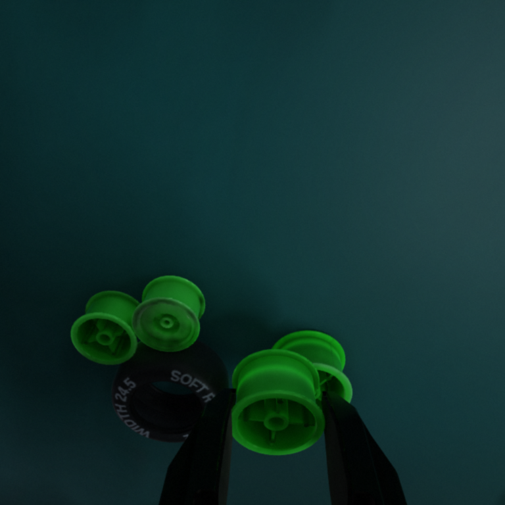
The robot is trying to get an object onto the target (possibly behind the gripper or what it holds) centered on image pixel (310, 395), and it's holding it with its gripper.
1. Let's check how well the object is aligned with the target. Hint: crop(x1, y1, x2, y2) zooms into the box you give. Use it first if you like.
crop(120, 225, 400, 505)
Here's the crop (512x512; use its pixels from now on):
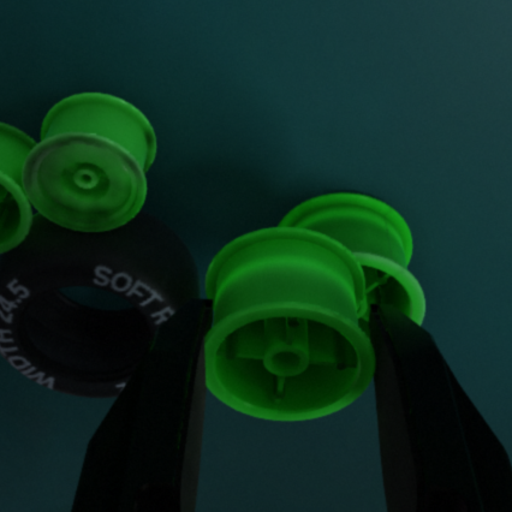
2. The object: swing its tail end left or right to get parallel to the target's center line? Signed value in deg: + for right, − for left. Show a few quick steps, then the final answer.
Leading end at [284, 284]
20 mm back along its center line: [286, 364]
If it were straight, that would be at [285, 362]
The difference has a component of 0.7 px right
At about 5.24 px/mm, that's 0.7 / 5.24 = 0.1 mm
Its tail end leans asin(0.1 / 20) = 0° that way
=> 0
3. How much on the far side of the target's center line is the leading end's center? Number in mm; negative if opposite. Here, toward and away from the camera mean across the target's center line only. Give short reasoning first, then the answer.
Leading end at [284, 284], target at [348, 311]
Gap along the axis ≈ 2.2 mm
Pushed straight on, it lands at [284, 277]
Its miss has a component of 36.5 px toward the camera
Scale that way ≈ 3.33 px/mm
Offset = 36.5 / 3.33 = 11.0 mm
=> -11.0
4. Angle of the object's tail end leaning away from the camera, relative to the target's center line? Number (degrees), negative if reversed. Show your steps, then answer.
Leading end at [284, 284]
20 mm back along its center line: [286, 364]
If it were straight, that would be at [285, 362]
The difference has a component of 2.3 px away from the camera
At about 3.59 px/mm, that's 2.3 / 3.59 = 0.6 mm
Its tail end leans asin(0.6 / 20) = 2° that way, so its leading end points toward the camera
=> 2
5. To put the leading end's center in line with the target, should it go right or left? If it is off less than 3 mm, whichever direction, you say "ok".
Right
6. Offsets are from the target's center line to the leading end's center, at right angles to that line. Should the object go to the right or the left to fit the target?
It should go to the right.
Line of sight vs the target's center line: 47 degrees
